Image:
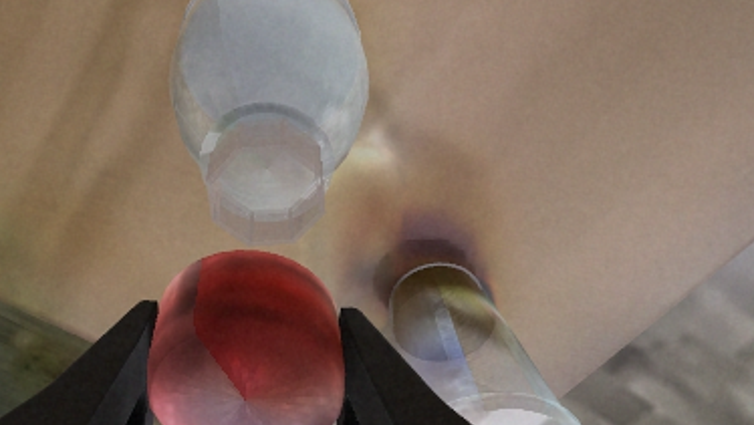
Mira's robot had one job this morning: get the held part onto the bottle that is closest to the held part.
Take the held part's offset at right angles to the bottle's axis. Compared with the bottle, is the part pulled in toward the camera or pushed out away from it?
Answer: Pushed out
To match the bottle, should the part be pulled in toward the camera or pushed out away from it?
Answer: Pulled in
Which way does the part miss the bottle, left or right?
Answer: left
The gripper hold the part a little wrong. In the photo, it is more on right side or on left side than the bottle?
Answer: Left side
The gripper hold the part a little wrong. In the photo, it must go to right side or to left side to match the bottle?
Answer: Right side
